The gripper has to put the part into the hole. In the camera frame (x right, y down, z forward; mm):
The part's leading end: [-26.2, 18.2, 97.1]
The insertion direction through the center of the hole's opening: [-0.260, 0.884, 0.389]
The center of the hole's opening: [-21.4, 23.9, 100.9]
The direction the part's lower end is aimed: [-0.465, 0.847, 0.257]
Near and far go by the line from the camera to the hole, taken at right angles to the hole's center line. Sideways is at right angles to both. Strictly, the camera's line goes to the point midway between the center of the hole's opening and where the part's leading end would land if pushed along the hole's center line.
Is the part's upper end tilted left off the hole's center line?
No
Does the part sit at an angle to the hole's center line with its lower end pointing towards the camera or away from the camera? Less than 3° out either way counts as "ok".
Towards
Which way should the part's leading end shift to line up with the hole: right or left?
Right
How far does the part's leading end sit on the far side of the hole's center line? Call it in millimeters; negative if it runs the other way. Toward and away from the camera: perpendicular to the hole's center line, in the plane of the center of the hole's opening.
-0.6
